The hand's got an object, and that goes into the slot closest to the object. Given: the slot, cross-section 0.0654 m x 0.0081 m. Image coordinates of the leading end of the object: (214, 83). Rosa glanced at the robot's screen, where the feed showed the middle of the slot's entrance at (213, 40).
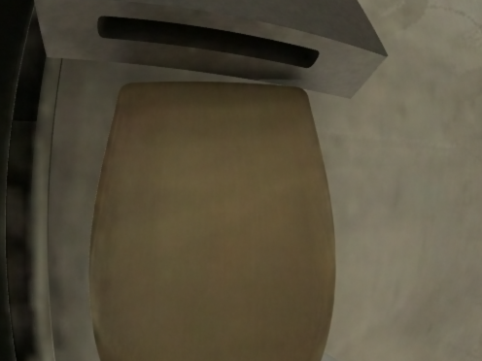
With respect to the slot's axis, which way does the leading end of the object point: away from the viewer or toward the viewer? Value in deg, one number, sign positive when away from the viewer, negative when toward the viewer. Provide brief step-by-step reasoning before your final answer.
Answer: If it were straight, the object would be seen about 48° from end-on
It's seen about 49° from end-on
Its back end leans 49 - 48 = 1° away from the viewer, so its leading end points toward the viewer
Final answer: -1

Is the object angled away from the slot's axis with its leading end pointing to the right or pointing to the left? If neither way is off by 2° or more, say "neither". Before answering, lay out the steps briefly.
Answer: Leading end at (214, 83)
50 mm back along its center line: (214, 245)
If it were straight, that would be at (217, 244)
The difference has a component of 2.7 px to the left
At about 4.17 px/mm, that's 2.7 / 4.17 = 0.6 mm
Its back end leans asin(0.6 / 50) = 1° that way, so its leading end points to the right
Final answer: neither

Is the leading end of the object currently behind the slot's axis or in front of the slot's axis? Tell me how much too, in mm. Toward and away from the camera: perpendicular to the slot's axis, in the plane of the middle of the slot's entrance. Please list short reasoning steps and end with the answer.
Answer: Leading end at (214, 83), slot at (213, 40)
Gap along the axis ≈ 2.4 mm
Pushed straight in, it lands at (214, 77)
Its miss has a component of 37.5 px away from the viewer
Scale that way ≈ 2.36 px/mm
Offset = 37.5 / 2.36 = 15.9 mm
Final answer: behind, 15.9 mm

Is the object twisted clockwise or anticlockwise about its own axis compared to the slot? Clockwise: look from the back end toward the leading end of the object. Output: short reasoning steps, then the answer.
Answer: Across its leading end, its midline runs from (129, 82) to (297, 86)
Matched to the slot, that would run from (127, 72) to (292, 96)
So it's rolled about 11° anticlockwise
Final answer: anticlockwise

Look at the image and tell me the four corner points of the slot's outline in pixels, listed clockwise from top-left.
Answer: (96, 15), (321, 51), (310, 69), (97, 37)

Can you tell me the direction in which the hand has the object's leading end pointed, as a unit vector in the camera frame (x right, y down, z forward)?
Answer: [0.04, -0.88, 0.47]
